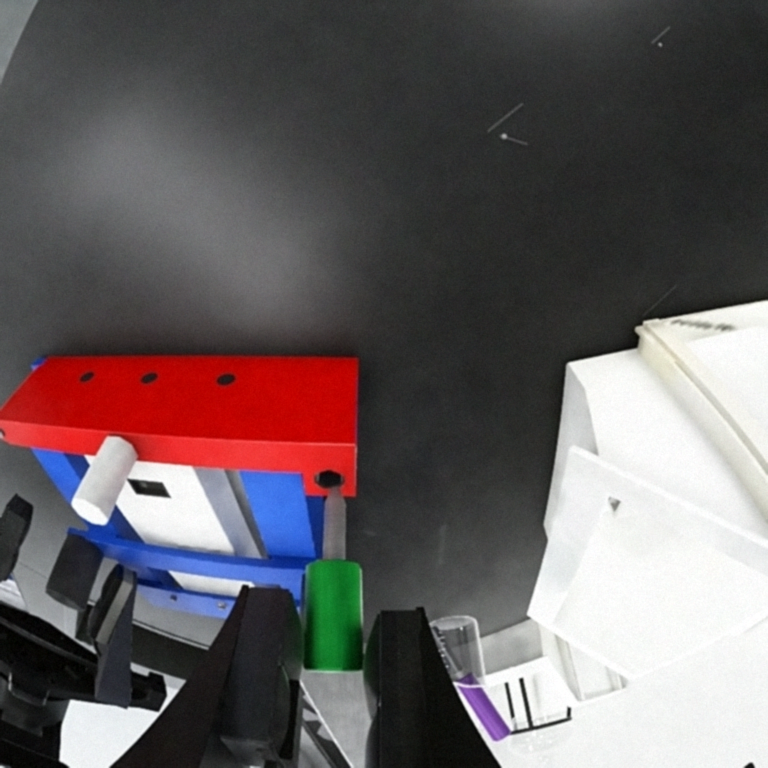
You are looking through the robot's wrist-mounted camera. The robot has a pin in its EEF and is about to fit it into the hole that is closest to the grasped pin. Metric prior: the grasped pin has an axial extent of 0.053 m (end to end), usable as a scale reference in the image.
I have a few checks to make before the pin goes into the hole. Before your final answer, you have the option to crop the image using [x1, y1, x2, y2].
[220, 440, 380, 600]
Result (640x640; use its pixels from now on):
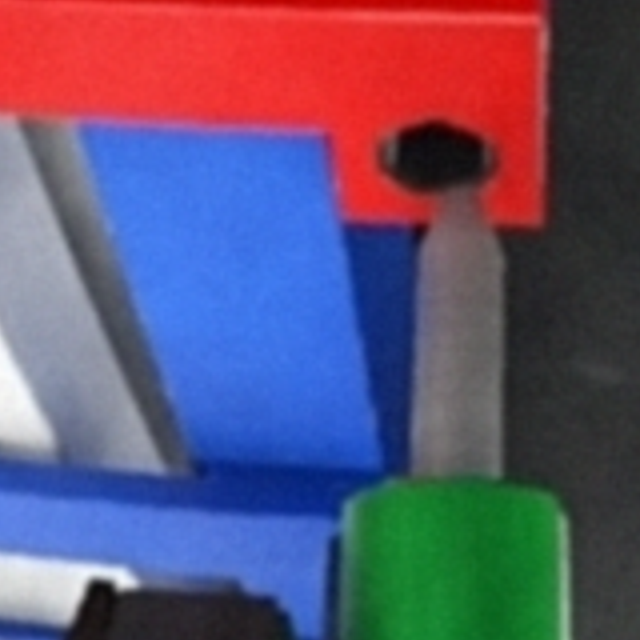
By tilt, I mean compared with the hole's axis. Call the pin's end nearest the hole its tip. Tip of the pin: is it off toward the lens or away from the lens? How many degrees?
Toward the lens, 9°
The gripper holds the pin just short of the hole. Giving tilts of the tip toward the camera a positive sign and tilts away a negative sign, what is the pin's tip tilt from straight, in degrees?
+9°
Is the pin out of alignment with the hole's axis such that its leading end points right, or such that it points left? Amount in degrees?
2° left
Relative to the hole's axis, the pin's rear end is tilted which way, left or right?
right
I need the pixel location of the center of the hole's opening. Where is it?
(436, 162)
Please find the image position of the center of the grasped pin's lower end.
(462, 195)
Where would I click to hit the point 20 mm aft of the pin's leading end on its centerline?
(457, 448)
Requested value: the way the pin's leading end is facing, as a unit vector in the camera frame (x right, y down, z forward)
[-0.04, -0.72, 0.69]
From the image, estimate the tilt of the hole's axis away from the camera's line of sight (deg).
52
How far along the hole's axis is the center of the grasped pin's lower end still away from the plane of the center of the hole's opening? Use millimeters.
3.1 mm
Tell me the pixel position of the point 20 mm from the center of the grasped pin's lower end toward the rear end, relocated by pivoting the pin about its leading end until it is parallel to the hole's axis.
(450, 429)
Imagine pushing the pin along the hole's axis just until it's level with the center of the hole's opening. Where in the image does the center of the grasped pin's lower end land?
(464, 163)
